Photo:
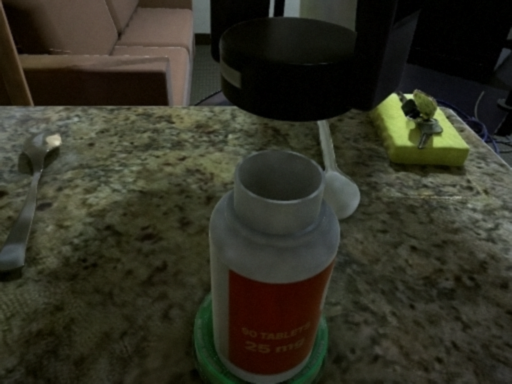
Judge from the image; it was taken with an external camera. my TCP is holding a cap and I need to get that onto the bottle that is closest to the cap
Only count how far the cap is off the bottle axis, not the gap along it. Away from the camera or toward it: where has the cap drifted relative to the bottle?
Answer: Toward it
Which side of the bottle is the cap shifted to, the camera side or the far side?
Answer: The camera side, 3.1 mm.
